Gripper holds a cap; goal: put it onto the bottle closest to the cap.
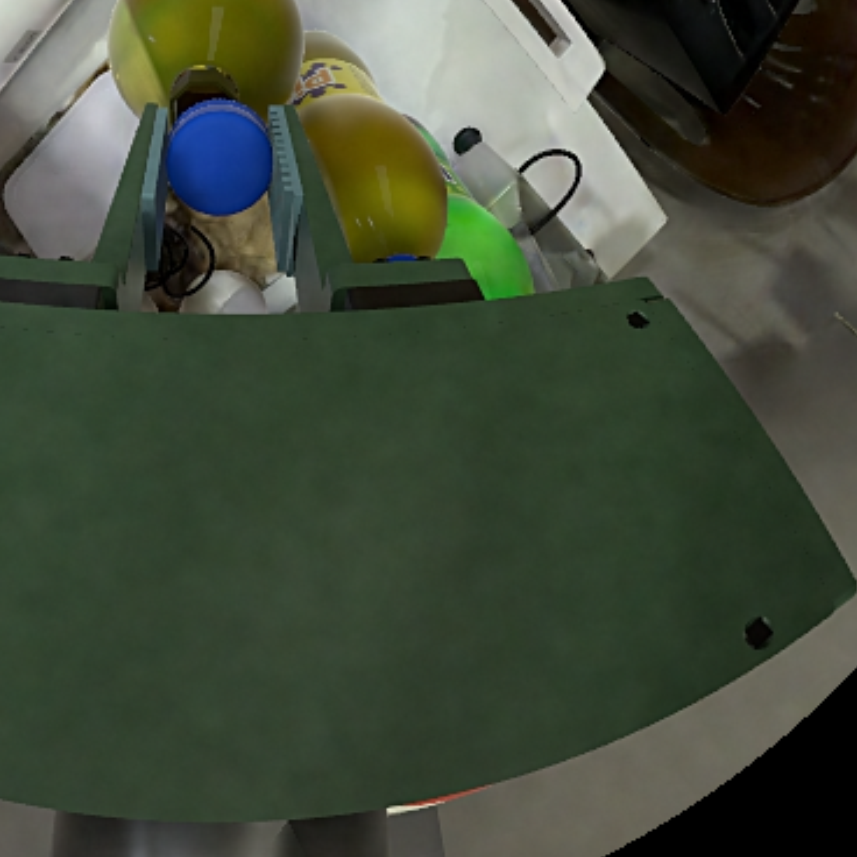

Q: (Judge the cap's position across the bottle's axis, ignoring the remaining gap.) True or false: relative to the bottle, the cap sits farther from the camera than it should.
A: False
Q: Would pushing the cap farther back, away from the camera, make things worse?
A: No
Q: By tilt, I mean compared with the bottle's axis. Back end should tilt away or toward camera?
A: away
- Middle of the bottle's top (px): (204, 113)
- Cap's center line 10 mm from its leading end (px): (219, 159)
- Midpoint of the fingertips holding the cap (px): (219, 142)
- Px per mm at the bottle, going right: 2.9
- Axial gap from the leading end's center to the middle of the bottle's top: 36 mm
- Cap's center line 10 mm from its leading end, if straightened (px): (219, 166)
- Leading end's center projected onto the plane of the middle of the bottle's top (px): (218, 109)
